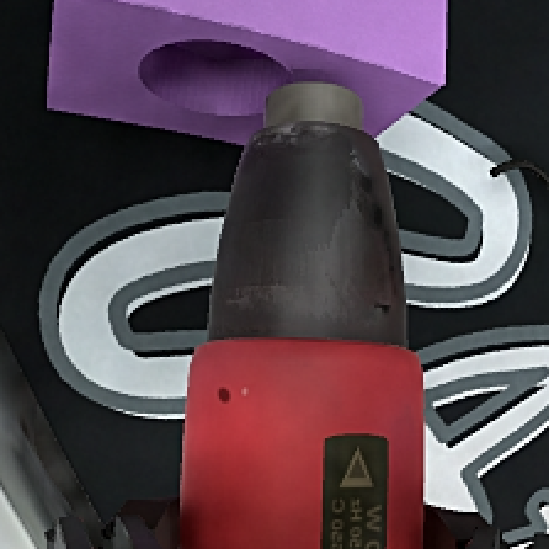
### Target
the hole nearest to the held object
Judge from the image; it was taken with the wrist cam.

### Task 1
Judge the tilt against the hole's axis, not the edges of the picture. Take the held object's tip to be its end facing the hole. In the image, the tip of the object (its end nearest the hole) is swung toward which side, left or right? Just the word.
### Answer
left
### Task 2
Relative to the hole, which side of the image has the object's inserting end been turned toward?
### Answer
Left
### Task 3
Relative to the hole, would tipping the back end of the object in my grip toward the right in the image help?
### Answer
No
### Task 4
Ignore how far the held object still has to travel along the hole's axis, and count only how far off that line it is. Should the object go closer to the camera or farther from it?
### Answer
Farther
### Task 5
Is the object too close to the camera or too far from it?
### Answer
Too close
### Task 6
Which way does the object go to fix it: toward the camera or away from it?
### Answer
Away from the camera, 3.9 mm.
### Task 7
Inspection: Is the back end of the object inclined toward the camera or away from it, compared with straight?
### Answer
The back end is inclined 2° away from the camera.
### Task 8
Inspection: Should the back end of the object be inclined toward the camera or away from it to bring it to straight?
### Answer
The back end should be inclined 2° toward the camera.
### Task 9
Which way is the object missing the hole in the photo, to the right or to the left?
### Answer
It's missing it to the right.
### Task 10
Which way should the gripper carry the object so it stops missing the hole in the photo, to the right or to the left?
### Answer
It should carry it to the left.
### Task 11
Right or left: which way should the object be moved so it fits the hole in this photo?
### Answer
left
